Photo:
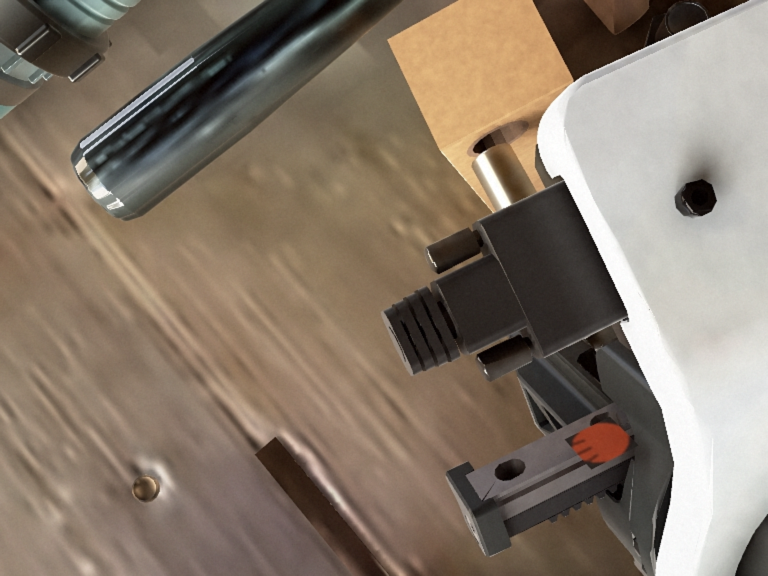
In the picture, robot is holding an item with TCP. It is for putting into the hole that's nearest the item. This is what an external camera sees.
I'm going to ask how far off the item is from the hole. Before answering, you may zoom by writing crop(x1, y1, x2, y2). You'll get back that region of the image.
crop(410, 100, 540, 230)
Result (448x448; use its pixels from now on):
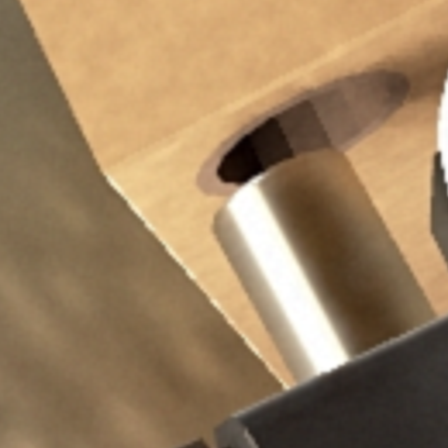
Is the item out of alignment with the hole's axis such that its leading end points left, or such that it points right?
left
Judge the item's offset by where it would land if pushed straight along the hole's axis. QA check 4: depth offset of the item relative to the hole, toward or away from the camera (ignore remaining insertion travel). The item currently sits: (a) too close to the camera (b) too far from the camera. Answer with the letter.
a
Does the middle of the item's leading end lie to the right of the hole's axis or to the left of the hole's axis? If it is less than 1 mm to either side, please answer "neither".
left
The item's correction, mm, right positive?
3.6 mm
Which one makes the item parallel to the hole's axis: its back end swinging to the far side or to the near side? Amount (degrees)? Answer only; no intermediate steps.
1° to the far side
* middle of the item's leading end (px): (277, 190)
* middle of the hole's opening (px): (302, 134)
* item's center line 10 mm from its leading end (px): (337, 298)
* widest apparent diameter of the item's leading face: 155 px
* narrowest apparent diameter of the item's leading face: 51 px
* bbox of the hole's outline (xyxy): [217, 83, 387, 184]
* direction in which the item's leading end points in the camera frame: [-0.43, -0.86, 0.27]
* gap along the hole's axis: 5.3 mm
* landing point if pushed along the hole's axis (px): (248, 131)
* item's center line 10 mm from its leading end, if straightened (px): (332, 301)
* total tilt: 3°
